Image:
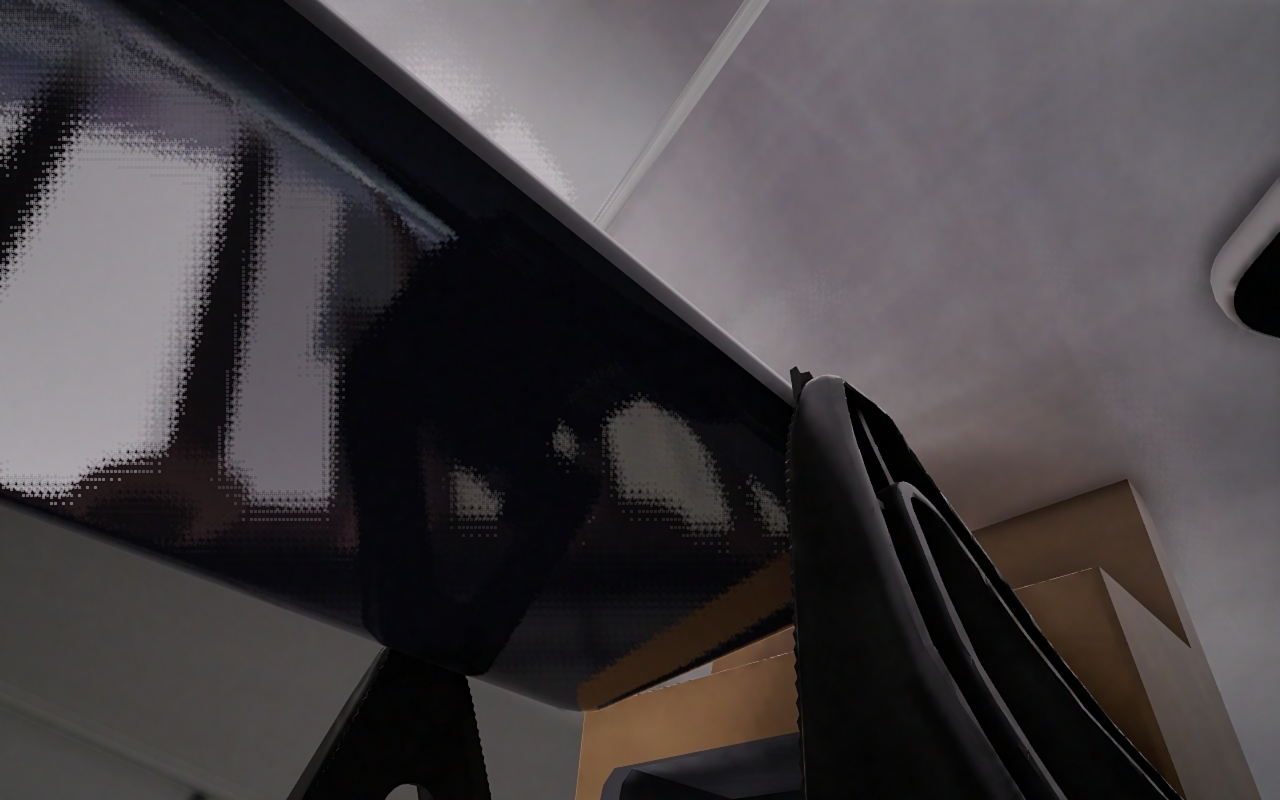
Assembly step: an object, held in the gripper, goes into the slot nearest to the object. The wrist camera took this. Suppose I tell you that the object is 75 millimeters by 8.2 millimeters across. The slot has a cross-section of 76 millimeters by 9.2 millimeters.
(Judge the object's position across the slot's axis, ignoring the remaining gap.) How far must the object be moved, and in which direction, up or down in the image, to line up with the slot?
15.9 mm down
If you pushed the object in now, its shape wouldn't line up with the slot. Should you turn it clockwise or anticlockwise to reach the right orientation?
Turn it clockwise.
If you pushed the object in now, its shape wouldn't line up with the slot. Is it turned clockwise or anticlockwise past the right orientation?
It's turned anticlockwise past it.
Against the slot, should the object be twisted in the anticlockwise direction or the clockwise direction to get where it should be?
clockwise
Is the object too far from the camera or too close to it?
Too far from the camera, by 1.8 mm.
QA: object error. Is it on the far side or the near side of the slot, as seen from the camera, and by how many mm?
Far side, 1.8 mm
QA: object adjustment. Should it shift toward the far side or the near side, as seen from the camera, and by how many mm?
Near side, 1.8 mm
